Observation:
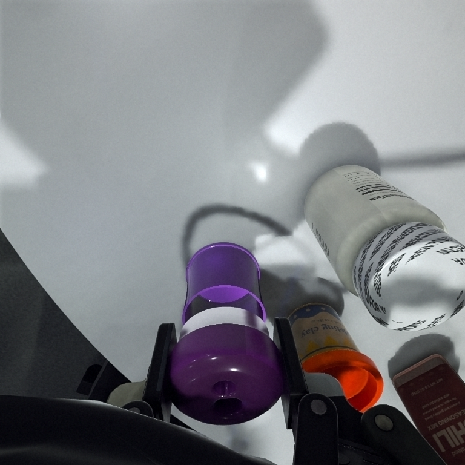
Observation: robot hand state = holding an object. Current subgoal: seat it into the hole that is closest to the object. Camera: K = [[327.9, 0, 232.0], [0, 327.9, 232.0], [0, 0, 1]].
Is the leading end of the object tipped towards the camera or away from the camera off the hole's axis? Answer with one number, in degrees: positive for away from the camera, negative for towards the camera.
-5
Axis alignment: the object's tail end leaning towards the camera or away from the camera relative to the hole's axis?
away
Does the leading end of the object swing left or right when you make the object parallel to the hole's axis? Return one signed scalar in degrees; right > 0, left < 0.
0
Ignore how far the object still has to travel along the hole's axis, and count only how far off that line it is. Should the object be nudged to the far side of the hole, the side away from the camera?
Yes
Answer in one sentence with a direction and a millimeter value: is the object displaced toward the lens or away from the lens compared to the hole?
It is displaced 8.9 mm toward the lens.
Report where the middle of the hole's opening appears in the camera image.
(224, 319)
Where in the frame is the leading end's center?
(224, 339)
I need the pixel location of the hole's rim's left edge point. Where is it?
(184, 320)
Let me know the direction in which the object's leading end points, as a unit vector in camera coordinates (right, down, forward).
[-0.04, -0.52, 0.85]
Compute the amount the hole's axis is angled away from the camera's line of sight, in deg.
41
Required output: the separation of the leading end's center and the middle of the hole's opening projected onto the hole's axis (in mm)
23.1
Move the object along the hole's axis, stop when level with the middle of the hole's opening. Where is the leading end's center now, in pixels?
(223, 305)
